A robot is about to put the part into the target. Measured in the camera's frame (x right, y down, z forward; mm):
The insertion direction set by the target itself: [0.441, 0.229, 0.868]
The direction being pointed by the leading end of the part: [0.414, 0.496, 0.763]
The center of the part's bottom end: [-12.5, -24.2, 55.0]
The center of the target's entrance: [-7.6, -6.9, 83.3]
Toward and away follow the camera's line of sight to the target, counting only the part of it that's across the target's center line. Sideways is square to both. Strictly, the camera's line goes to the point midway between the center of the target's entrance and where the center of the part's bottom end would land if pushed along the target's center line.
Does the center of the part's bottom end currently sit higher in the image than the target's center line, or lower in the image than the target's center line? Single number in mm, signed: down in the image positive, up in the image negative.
-13.5

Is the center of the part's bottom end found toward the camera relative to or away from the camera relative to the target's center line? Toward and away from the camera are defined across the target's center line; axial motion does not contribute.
Toward

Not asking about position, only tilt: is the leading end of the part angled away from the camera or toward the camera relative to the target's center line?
Toward

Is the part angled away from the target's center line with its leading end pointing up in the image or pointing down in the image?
Down
